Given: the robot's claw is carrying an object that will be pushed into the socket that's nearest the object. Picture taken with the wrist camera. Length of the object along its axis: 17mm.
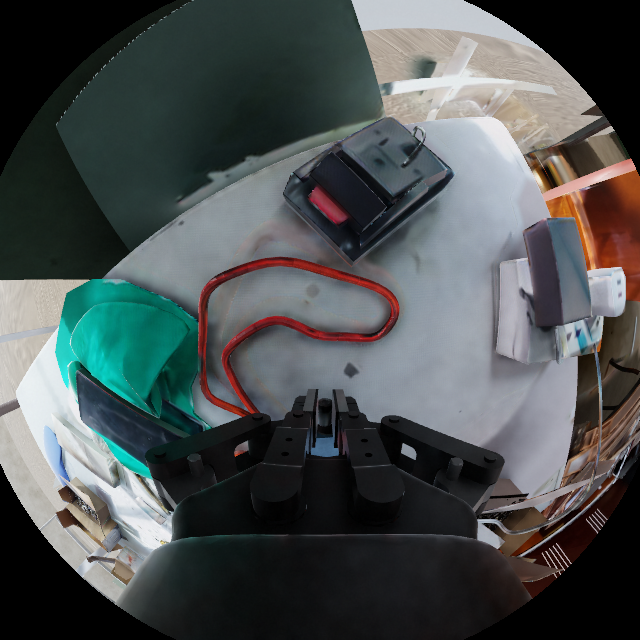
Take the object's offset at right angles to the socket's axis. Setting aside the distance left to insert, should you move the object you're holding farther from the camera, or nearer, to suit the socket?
Nearer
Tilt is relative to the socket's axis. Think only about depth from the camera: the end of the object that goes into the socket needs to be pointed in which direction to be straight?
Toward the camera
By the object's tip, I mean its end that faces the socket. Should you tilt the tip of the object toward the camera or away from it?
toward
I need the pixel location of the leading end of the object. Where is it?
[324, 423]
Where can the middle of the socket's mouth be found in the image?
[327, 428]
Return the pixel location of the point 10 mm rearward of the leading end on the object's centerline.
[325, 411]
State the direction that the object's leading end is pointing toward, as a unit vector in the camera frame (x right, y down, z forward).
[-0.02, 0.97, 0.23]
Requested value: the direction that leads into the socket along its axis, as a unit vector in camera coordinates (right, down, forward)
[-0.02, 0.99, 0.11]
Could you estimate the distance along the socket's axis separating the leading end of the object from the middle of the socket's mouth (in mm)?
2.6
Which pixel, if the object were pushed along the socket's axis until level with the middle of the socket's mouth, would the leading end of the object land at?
[324, 426]
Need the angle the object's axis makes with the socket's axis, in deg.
7
